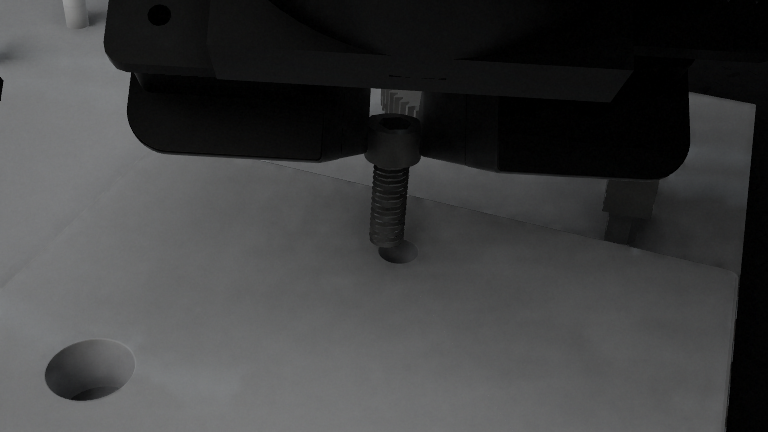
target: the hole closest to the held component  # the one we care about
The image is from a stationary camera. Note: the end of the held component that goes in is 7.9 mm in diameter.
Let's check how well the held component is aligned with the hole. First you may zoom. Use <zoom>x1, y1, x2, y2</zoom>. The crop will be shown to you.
<zoom>280, 30, 510, 260</zoom>
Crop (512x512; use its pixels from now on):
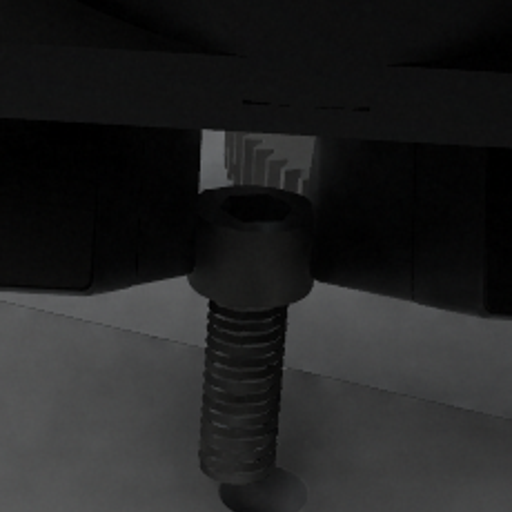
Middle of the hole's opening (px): (263, 491)
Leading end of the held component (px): (236, 465)
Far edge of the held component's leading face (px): (237, 447)
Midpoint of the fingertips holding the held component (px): (238, 234)
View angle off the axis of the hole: 52°
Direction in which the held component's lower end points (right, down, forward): [-0.06, 0.89, 0.46]
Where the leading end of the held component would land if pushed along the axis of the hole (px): (234, 500)
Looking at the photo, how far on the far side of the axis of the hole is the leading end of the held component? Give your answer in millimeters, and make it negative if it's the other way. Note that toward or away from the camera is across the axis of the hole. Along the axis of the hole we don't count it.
-2
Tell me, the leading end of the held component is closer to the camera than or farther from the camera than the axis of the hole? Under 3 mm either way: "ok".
ok
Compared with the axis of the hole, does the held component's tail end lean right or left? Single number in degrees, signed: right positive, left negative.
1
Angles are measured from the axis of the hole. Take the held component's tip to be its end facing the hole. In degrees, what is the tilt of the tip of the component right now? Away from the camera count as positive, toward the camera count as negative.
-9°
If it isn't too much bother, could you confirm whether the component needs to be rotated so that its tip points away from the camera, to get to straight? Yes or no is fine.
Yes
